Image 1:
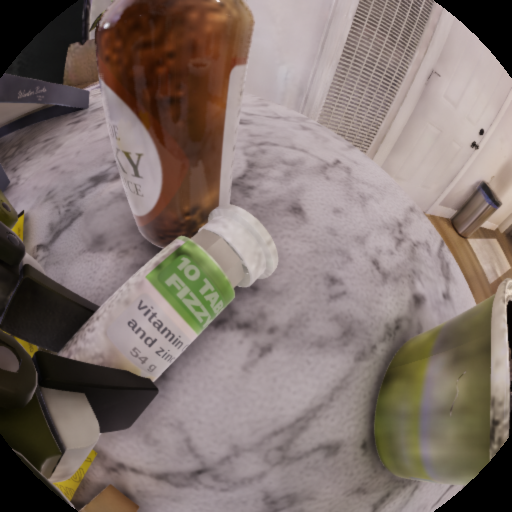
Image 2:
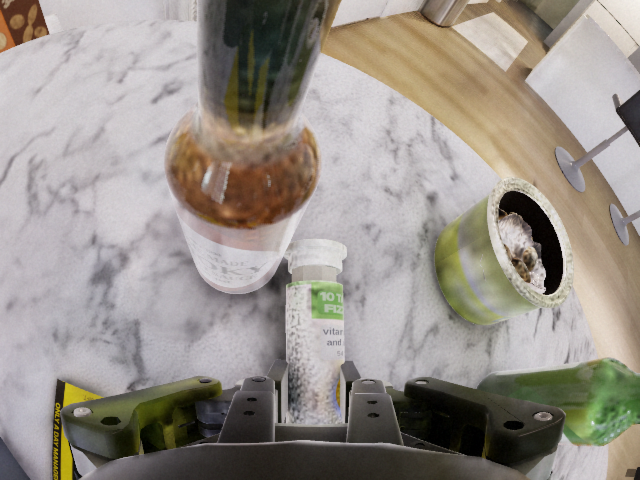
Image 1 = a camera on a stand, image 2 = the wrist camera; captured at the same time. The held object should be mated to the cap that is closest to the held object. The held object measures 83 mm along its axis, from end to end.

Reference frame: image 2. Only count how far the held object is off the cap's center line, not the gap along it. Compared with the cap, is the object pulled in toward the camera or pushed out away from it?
Pulled in
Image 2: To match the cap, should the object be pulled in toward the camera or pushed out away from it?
Pushed out
